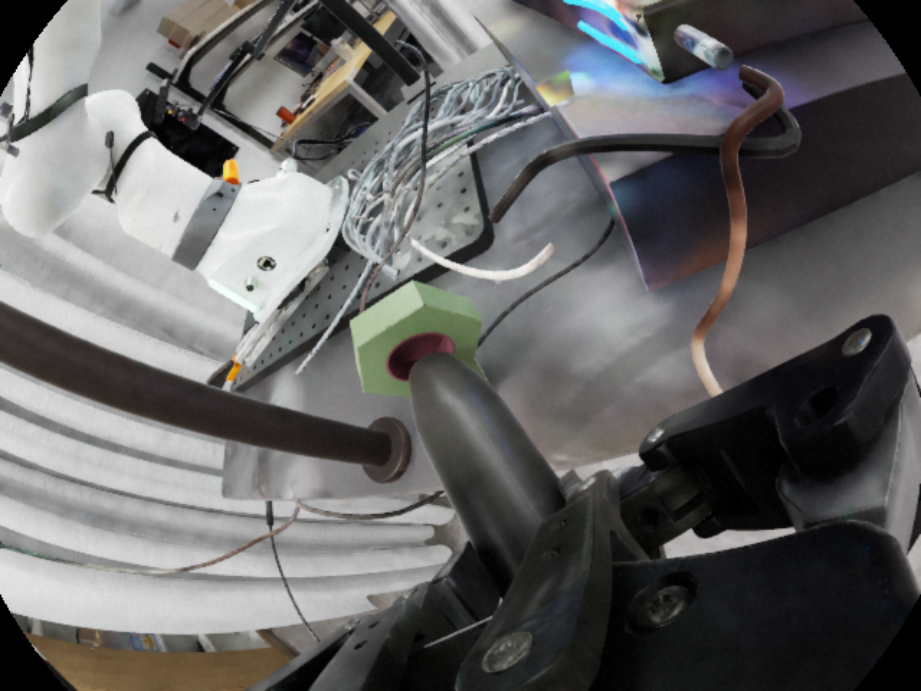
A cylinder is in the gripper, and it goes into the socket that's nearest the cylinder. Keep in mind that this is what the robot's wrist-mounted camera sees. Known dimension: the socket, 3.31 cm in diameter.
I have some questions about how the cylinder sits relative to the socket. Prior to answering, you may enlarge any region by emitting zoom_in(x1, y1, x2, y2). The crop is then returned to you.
zoom_in(230, 310, 580, 660)
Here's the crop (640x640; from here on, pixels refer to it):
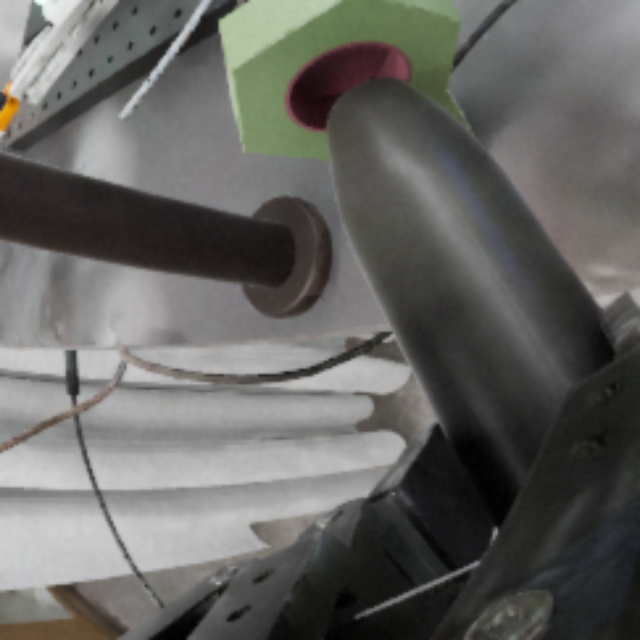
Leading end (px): x=370, y=111
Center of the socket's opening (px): x=349, y=90
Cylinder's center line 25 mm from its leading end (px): x=411, y=183
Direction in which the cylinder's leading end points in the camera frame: [-0.43, -0.63, 0.64]
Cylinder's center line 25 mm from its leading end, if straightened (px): x=404, y=190
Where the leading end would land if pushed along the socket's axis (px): x=361, y=89

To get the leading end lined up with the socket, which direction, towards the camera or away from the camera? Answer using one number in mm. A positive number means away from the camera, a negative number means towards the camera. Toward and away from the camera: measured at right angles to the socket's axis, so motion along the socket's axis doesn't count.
-1.6

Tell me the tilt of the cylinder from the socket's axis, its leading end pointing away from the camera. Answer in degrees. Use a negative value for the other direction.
4

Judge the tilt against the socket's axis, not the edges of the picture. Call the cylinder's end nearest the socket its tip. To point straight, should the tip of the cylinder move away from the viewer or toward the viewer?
toward

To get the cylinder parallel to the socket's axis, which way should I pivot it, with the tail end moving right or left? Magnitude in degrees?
5° left
